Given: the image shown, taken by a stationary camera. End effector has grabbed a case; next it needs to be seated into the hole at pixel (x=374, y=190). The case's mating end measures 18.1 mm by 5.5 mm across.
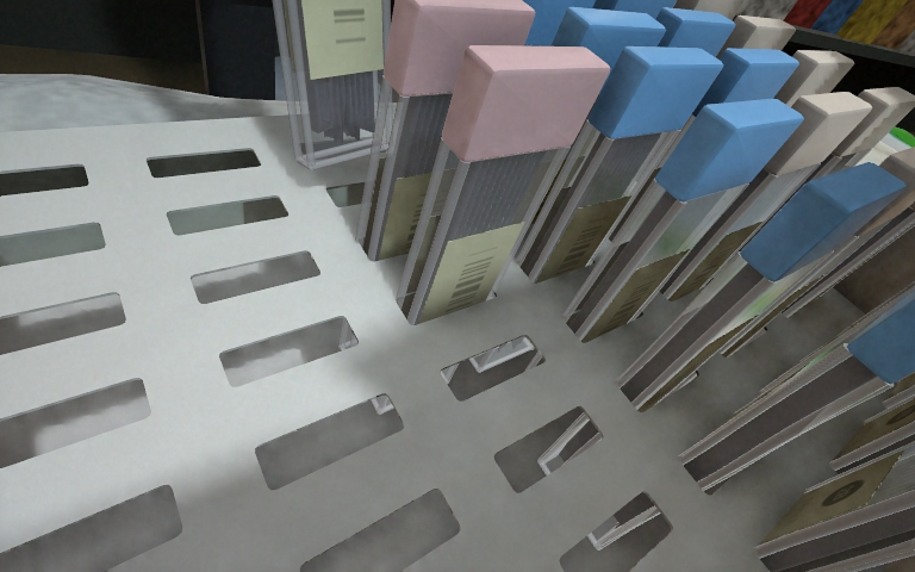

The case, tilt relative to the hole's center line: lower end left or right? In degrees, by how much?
right, 11°

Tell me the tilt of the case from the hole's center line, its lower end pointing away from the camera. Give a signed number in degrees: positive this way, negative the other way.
-13

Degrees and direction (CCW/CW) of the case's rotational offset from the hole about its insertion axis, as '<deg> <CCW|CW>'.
11 CCW

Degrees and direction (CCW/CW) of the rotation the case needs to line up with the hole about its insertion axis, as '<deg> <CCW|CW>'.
11 CW

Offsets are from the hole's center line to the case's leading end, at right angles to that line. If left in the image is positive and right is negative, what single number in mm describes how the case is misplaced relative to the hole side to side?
+5.9 mm

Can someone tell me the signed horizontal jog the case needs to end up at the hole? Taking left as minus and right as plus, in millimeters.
+5.9 mm

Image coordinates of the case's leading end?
x=346, y=155

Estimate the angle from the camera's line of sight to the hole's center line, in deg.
52°

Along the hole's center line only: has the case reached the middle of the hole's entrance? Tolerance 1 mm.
no

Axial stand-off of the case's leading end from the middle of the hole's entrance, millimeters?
6.1 mm

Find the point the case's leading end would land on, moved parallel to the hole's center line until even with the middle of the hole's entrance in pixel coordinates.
x=343, y=182

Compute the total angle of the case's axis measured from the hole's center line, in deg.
17°
